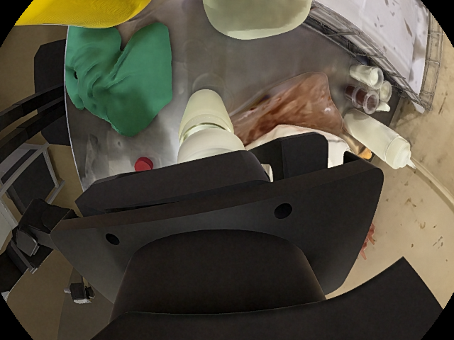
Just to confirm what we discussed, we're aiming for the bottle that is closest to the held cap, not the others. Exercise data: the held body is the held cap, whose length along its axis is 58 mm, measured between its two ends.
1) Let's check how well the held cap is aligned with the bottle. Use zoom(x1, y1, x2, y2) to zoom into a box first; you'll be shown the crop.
zoom(150, 100, 260, 210)
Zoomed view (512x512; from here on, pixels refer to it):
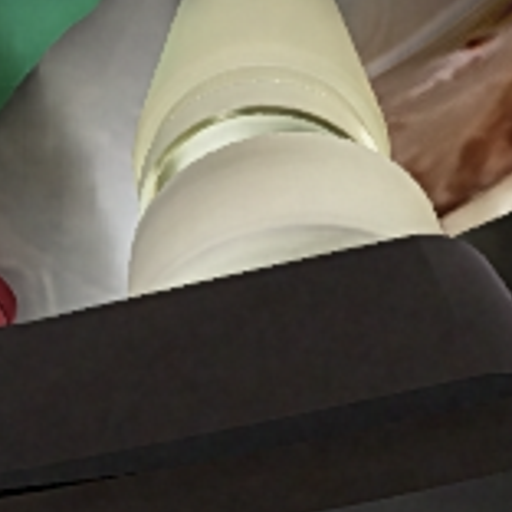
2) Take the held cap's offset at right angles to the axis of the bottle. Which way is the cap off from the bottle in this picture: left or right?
right
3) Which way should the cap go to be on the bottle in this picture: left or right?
left
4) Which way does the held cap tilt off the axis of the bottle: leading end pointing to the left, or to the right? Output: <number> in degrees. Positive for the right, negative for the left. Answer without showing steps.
-1.6
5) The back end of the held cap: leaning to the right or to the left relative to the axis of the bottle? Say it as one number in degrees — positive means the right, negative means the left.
1.6
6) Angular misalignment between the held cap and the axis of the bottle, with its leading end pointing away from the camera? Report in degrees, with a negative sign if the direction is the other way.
-7.0
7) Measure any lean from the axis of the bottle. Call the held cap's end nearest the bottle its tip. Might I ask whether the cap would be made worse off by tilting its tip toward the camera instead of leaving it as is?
Yes
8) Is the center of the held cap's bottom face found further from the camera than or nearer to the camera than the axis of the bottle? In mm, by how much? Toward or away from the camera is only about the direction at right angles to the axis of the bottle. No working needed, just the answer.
2.3 mm nearer
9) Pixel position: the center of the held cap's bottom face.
[287, 270]
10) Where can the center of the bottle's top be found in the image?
[263, 225]
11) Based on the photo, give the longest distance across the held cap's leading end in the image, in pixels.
313
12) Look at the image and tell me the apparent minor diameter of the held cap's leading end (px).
247
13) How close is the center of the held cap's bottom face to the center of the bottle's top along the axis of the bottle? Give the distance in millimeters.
20.9 mm
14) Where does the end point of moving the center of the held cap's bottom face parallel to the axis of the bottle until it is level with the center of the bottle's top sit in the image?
[282, 213]
